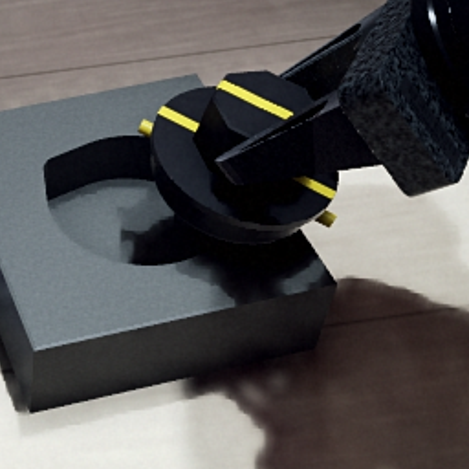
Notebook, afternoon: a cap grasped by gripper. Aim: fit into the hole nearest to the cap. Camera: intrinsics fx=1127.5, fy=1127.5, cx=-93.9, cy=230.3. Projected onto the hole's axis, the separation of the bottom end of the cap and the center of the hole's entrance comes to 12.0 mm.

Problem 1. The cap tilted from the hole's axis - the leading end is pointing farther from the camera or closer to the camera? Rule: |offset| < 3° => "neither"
neither
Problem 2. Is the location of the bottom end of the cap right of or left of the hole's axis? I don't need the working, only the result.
Right
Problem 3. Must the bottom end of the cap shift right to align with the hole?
No
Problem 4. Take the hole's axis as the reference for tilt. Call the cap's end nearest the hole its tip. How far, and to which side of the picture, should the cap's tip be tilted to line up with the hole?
10° to the right
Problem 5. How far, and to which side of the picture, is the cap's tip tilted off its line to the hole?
10° to the left
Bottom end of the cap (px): (229, 183)
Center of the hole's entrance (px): (139, 196)
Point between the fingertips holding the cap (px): (243, 135)
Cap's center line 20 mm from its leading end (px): (245, 151)
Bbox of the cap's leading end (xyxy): [151, 126, 307, 246]
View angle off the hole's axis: 46°
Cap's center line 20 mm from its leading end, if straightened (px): (237, 148)
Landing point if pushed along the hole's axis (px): (224, 203)
